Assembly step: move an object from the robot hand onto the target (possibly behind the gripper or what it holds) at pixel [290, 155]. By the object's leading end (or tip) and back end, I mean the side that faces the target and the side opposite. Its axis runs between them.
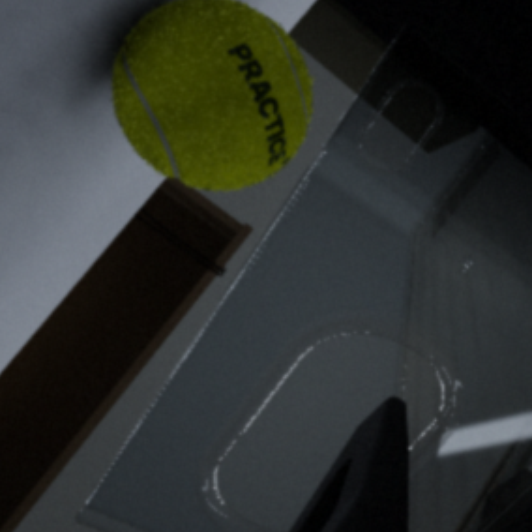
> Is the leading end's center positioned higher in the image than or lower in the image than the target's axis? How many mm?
4 mm higher
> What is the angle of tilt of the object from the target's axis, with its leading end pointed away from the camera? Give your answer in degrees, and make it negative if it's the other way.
0
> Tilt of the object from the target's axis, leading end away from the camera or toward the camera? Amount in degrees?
0 degrees
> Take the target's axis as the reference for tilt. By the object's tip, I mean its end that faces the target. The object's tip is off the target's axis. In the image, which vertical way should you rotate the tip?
Up
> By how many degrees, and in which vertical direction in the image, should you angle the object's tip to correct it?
4° up
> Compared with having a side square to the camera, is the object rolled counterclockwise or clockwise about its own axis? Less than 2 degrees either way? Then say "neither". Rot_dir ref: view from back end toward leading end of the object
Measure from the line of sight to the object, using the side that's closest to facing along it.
counterclockwise
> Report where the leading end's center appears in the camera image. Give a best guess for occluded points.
[312, 160]
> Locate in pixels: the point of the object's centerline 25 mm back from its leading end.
[369, 199]
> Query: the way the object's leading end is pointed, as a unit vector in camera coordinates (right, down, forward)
[-0.81, -0.55, -0.20]
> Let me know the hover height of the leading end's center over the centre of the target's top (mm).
7
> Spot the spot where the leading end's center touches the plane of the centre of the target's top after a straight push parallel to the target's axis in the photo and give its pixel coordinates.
[296, 147]
